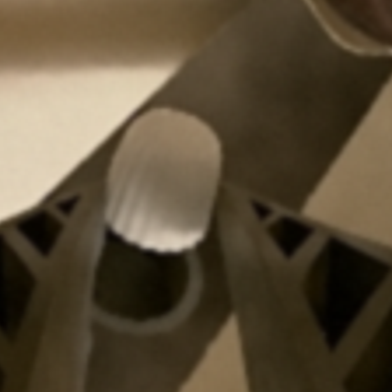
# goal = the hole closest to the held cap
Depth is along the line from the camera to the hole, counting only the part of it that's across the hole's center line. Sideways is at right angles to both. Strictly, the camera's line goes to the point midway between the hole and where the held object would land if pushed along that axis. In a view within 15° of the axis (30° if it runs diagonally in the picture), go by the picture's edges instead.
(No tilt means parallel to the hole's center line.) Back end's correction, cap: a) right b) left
a

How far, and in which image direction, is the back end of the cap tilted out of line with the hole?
8.3° to the left

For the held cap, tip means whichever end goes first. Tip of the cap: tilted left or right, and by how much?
Right by 8.3°

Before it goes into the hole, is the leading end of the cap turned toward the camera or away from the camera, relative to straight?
toward

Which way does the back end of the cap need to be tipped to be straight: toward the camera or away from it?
The back end needs to be tipped toward the camera.

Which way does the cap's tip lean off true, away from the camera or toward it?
Toward
